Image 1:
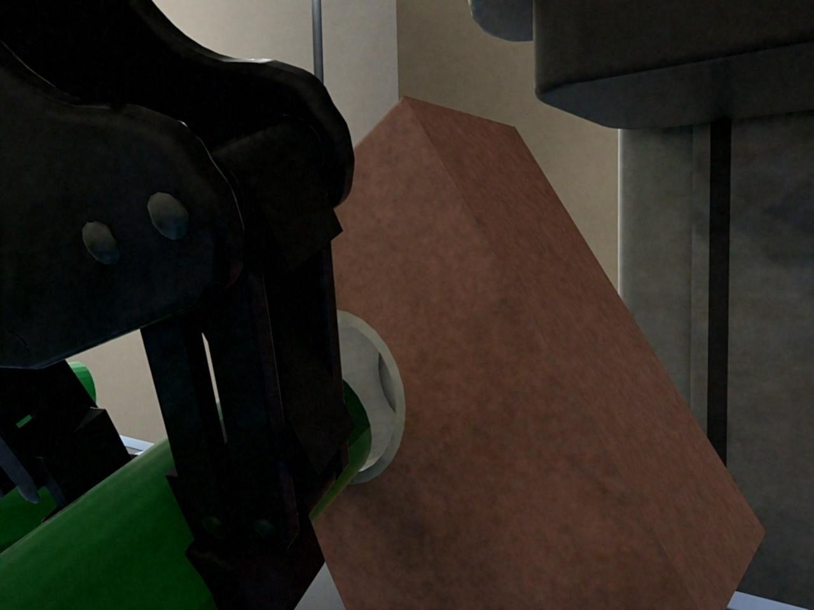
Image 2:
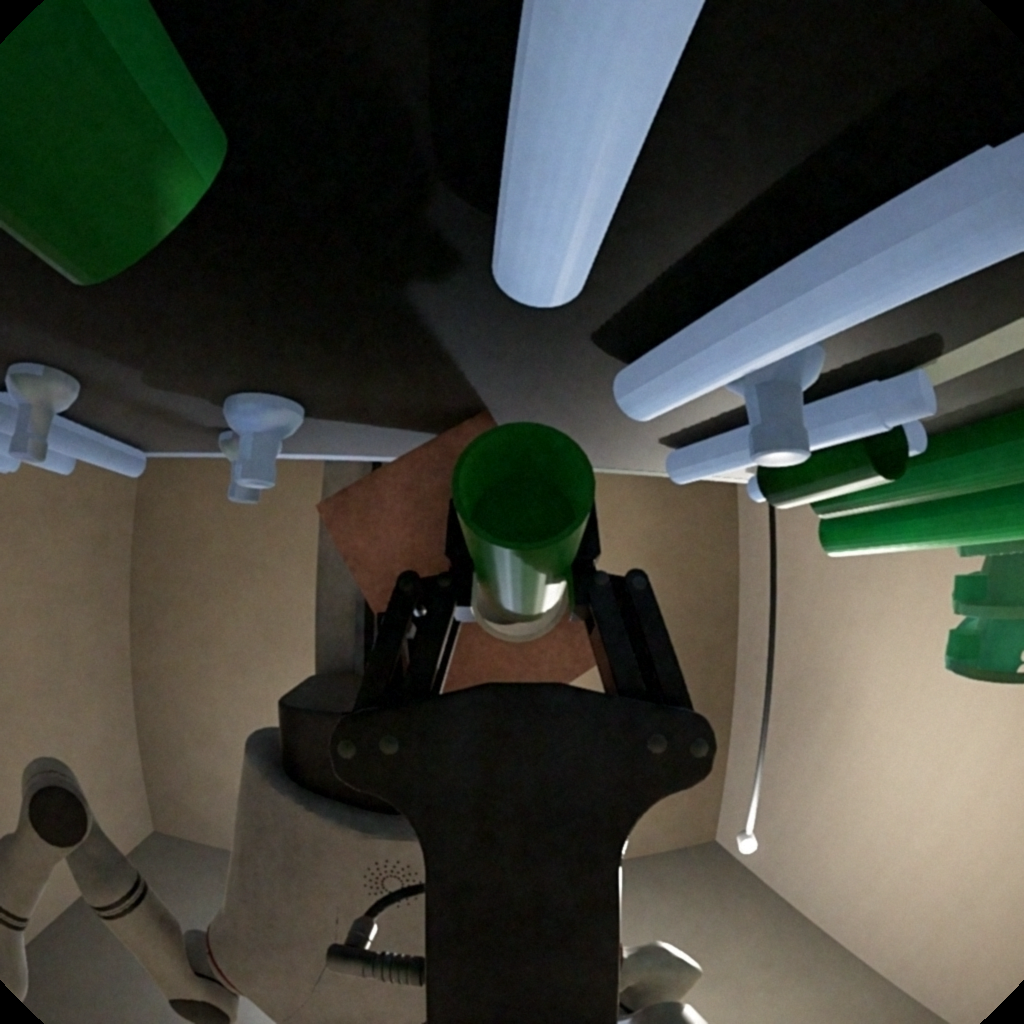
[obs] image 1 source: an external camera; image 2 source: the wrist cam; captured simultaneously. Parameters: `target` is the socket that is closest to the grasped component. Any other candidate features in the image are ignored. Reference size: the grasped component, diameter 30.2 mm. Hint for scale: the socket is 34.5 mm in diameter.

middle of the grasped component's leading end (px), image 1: (309, 420)
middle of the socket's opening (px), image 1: (335, 396)
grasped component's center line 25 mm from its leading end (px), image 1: (235, 487)
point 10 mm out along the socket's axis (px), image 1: (303, 405)
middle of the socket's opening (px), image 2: (519, 590)
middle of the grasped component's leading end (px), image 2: (522, 581)
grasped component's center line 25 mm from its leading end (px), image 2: (522, 560)
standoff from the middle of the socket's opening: 8.4 mm
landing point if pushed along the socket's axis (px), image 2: (518, 581)
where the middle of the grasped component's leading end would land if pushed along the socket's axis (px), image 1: (336, 412)
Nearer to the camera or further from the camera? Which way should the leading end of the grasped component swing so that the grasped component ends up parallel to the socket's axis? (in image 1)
nearer
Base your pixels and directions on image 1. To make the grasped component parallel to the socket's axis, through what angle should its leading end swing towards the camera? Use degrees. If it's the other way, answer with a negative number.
4
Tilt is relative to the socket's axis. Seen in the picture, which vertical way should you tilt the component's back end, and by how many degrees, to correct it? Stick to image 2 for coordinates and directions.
Down, 16°
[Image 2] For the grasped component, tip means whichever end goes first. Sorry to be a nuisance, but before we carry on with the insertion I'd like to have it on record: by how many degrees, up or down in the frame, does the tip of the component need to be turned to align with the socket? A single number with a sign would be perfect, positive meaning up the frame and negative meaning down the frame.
+16°
